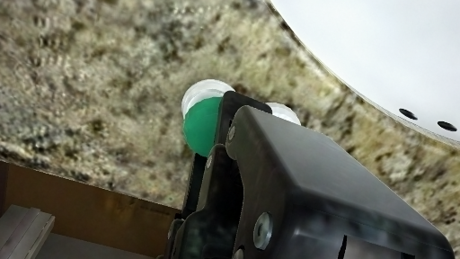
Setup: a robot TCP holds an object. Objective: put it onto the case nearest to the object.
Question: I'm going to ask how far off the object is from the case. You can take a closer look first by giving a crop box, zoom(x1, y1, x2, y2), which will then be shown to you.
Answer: zoom(160, 50, 290, 180)
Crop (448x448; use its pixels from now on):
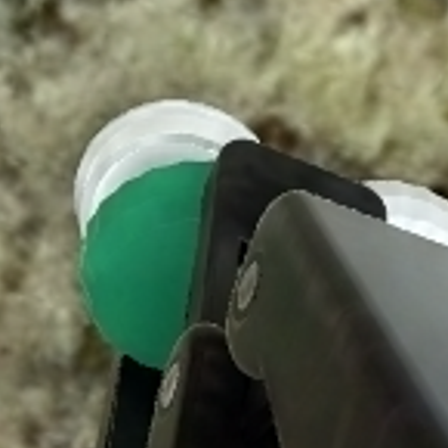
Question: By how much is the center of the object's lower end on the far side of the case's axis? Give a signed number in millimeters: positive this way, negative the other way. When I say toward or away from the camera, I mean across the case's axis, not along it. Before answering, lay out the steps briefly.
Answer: Leading end at (205, 252), case at (174, 222)
Gap along the axis ≈ 15.7 mm
Pushed straight on, it lands at (206, 202)
Its miss has a component of 22.0 px toward the camera
Scale that way ≈ 6.5 px/mm
Offset = 22.0 / 6.5 = 3.4 mm
Answer: -3.4
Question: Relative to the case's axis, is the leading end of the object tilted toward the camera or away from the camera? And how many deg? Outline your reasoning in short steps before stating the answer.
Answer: If it were straight, the object would be seen about 26° from end-on
It's seen about 45° from end-on
Its back end leans 45 - 26 = 19° away from the camera, so its leading end points toward the camera
Answer: Toward, 19 degrees
